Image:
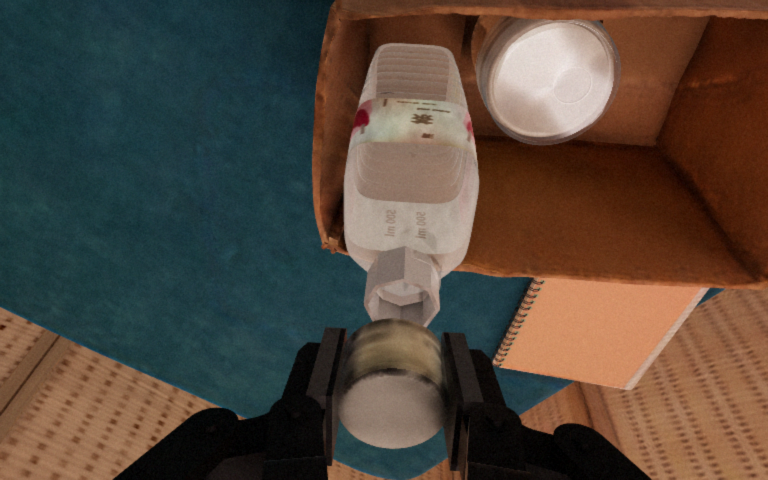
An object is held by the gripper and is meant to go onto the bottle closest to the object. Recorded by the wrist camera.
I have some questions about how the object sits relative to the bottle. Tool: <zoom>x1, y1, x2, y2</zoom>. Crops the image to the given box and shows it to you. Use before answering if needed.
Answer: <zoom>260, 220, 510, 470</zoom>
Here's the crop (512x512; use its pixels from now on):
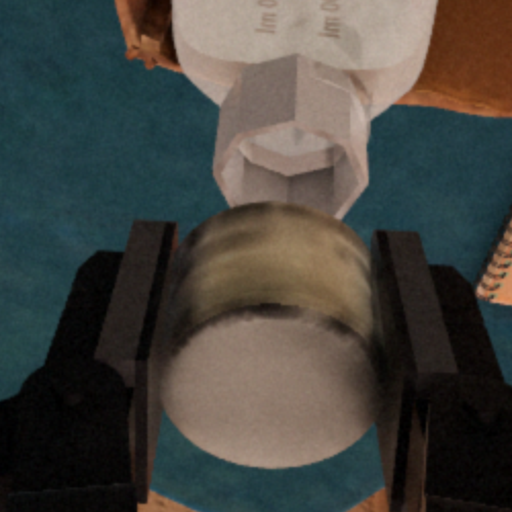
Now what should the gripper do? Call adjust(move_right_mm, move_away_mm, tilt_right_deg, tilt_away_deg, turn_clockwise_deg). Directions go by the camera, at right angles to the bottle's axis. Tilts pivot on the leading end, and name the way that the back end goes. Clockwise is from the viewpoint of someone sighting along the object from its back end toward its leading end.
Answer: adjust(2.1, -0.6, -2, 10, 0)
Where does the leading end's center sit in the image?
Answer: [272, 286]
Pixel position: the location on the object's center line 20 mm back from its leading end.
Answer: [272, 386]
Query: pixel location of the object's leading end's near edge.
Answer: [275, 200]
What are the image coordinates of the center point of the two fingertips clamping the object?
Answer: [272, 299]
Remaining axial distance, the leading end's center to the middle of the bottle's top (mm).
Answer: 23 mm
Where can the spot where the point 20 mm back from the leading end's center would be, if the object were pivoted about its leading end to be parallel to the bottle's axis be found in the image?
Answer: [267, 402]
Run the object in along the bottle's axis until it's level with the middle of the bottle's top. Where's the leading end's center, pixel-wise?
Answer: [277, 180]
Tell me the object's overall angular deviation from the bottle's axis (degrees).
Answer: 10°
